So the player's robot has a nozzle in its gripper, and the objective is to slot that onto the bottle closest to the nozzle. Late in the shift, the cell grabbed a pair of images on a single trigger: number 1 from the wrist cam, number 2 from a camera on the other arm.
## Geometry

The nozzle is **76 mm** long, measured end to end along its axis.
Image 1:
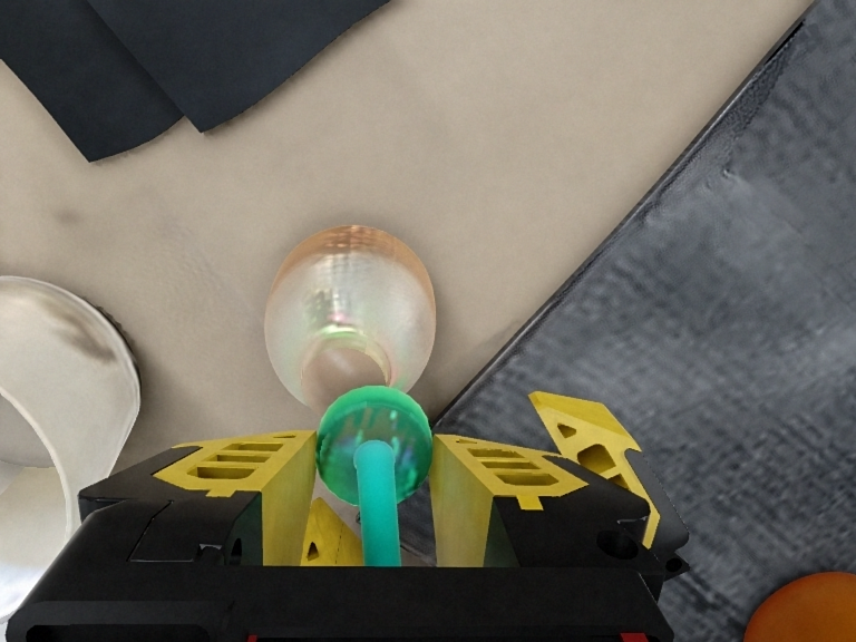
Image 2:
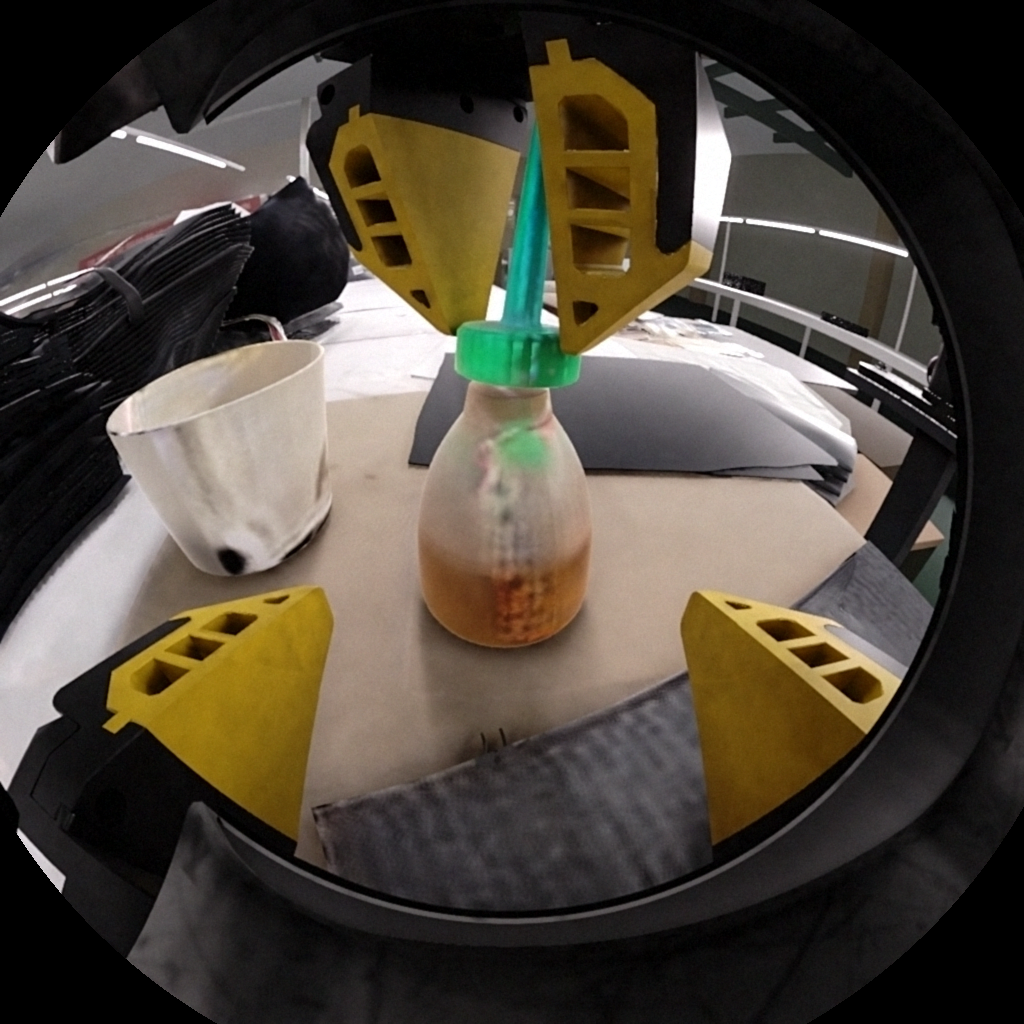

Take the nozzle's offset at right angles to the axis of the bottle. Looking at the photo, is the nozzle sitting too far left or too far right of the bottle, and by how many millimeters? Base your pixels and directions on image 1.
Too far right, 9 mm
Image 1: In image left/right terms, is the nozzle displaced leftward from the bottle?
No
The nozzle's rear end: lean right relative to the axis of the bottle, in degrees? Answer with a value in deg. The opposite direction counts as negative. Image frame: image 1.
-1
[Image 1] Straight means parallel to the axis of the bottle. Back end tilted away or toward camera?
toward
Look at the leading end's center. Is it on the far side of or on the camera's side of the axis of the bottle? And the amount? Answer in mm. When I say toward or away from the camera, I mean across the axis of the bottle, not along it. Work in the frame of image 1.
Far side, 12 mm
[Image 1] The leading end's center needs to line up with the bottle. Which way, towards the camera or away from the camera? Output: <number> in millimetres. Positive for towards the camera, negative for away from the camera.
12
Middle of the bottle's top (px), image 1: (344, 386)
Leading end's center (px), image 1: (374, 437)
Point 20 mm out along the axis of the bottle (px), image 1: (340, 420)
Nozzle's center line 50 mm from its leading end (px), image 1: (374, 549)
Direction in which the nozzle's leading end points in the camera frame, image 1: [-0.09, -0.23, 0.97]
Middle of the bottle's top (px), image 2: (508, 385)
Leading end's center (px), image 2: (516, 373)
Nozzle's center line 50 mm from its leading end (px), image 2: (532, 183)
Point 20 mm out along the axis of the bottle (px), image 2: (511, 320)
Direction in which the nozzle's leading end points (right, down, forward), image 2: [-0.07, 0.84, 0.53]
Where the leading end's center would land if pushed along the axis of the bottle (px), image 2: (515, 403)
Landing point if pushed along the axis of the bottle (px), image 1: (374, 422)
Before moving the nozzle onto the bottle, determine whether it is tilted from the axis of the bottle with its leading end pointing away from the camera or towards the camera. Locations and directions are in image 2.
Towards
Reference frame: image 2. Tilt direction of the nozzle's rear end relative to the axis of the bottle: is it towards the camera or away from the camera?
Away
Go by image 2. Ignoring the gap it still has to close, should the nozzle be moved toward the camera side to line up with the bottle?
No
